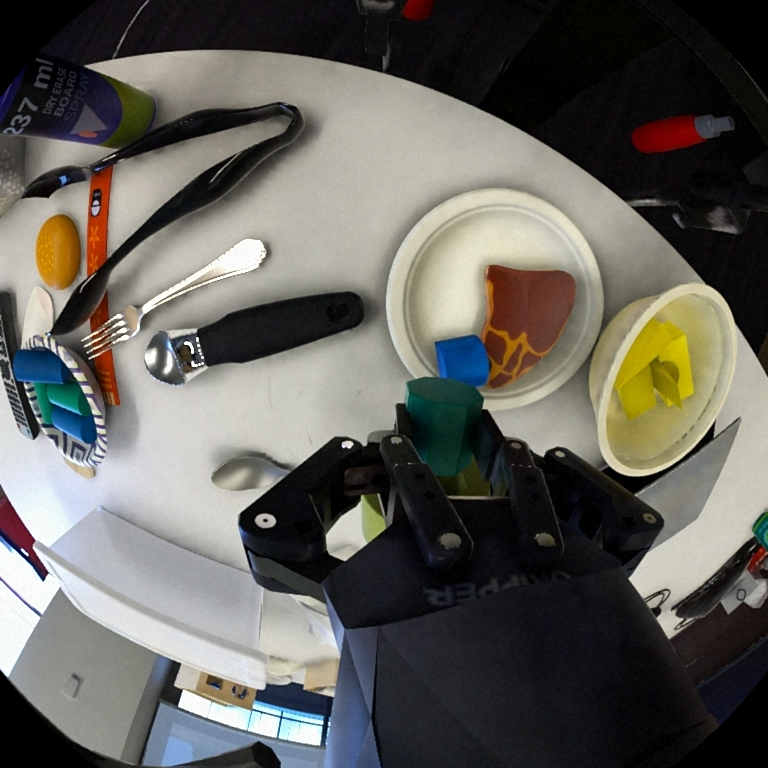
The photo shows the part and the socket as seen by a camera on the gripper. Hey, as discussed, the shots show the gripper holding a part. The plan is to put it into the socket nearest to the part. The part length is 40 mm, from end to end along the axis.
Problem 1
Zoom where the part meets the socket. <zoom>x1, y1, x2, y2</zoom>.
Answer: <zoom>340, 320, 560, 540</zoom>
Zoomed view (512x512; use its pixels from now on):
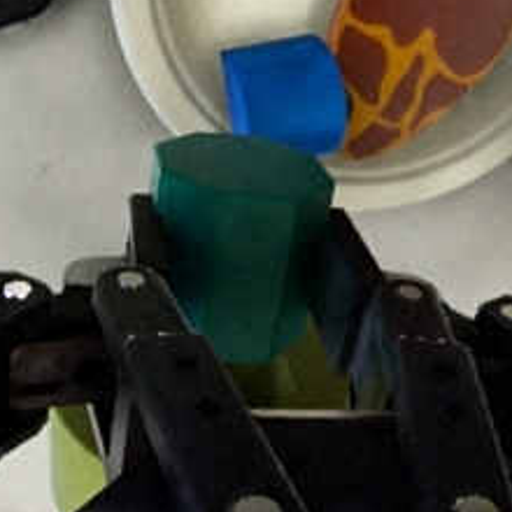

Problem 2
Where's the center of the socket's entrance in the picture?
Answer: (210, 370)

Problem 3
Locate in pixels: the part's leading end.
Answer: (219, 318)

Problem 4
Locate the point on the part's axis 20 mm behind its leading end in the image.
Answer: (231, 243)

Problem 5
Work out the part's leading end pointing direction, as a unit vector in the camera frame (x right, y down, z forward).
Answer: [-0.07, 0.93, 0.35]

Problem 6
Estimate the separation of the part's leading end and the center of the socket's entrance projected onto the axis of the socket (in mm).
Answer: 18.3

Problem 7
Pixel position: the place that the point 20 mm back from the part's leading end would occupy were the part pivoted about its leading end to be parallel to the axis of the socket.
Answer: (228, 246)

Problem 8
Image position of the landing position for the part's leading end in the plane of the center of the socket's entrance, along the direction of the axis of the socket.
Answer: (211, 376)

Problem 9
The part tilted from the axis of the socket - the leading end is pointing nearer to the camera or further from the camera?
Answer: nearer

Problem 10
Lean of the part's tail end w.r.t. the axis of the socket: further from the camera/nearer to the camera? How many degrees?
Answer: 5 degrees further

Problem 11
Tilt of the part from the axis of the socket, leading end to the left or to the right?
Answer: left

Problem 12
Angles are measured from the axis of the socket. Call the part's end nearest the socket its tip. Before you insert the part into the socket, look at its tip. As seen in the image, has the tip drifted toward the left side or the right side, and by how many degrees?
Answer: The left side, 2 degrees

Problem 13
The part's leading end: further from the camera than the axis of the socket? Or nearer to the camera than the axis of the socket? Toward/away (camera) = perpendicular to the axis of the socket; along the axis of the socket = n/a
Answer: nearer
